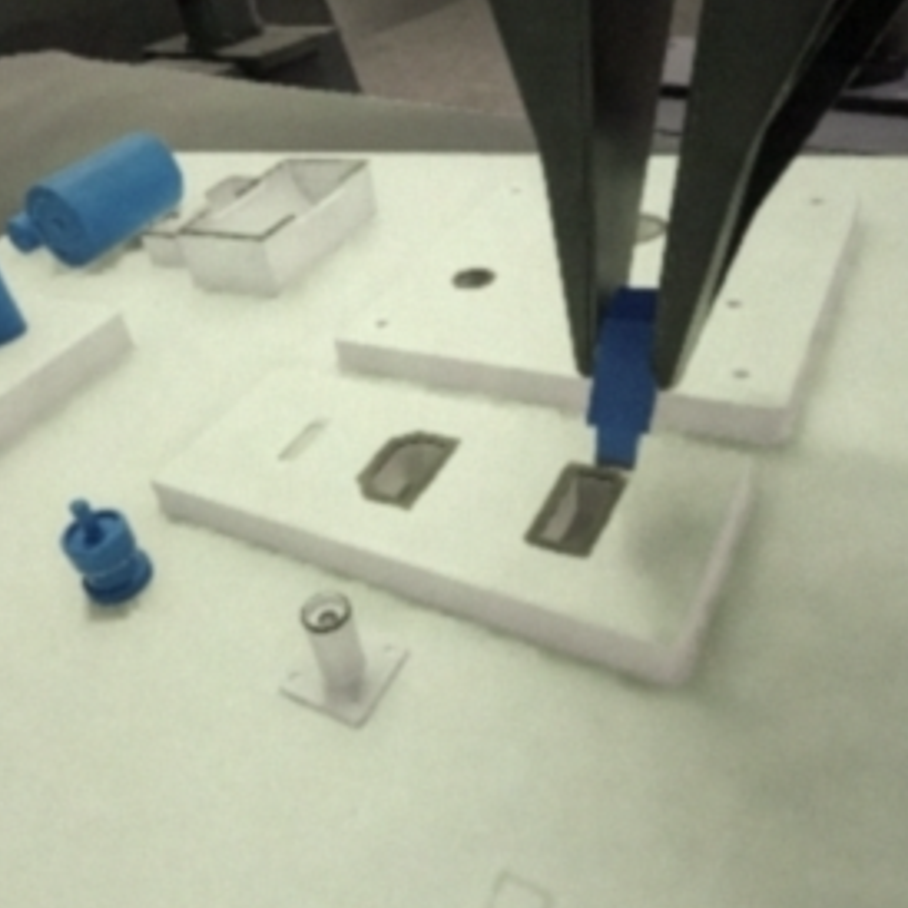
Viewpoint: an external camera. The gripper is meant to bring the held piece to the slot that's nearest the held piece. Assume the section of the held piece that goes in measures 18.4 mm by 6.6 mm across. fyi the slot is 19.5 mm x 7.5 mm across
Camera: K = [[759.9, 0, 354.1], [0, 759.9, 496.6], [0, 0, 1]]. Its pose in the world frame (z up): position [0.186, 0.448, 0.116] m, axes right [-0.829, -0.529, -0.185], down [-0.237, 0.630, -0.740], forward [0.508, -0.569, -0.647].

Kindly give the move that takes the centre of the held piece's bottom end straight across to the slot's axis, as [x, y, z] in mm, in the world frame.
[5.8, 6.1, 0.0]

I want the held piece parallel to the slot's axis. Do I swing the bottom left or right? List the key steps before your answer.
Bottom at x=623, y=434
20 mm back along its center line: x=634, y=336
If it were straight, that would be at x=628, y=333
The difference has a component of 6.2 px right
At about 6.76 px/mm, that's 6.2 / 6.76 = 0.9 mm
Its back end leans asin(0.9 / 20) = 3° that way, so its bottom points left
So: Right

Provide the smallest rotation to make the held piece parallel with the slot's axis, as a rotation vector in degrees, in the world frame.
[1, 3, 0]

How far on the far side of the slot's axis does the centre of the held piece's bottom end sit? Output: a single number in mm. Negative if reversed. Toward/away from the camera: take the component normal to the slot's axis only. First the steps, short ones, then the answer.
Bottom at x=623, y=434, slot at x=577, y=507
Gap along the axis ≈ 14.0 mm
Pushed straight in, it lands at x=619, y=493
Its miss has a component of 14.6 px away from the camera
Scale that way ≈ 3.62 px/mm
Offset = 14.6 / 3.62 = 4.0 mm
So: 4.0

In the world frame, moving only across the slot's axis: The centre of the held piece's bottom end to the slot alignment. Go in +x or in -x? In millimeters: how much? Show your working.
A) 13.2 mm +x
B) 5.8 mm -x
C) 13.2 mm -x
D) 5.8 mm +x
Move right ≈ -7.4 mm, along [-0.95, -0.31, 0.00]
Move away from the camera ≈ -4.0 mm, along [0.31, -0.95, 0.00]
x: -7.4 × -0.95 + -4.0 × 0.31 = 5.8 mm
So: D

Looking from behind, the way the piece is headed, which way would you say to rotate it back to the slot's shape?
Clockwise.

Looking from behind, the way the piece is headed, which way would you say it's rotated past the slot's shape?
Counterclockwise.

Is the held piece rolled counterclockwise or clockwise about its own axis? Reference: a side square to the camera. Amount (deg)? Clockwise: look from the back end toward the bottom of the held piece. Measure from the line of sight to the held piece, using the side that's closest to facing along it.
Clockwise, 5 deg

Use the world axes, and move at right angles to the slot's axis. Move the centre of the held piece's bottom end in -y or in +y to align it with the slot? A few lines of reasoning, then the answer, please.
Move right ≈ -7.4 mm, along [-0.95, -0.31, 0.00]
Move away from the camera ≈ -4.0 mm, along [0.31, -0.95, 0.00]
y: -7.4 × -0.31 + -4.0 × -0.95 = 6.1 mm
So: +y
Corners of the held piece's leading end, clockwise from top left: x=613, y=400, x=650, y=404, x=634, y=472, x=593, y=465
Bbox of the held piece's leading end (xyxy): [593, 400, 650, 472]
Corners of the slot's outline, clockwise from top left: x=577, y=470, x=615, y=479, x=578, y=547, x=538, y=536
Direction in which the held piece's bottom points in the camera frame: [0.15, 0.71, 0.69]
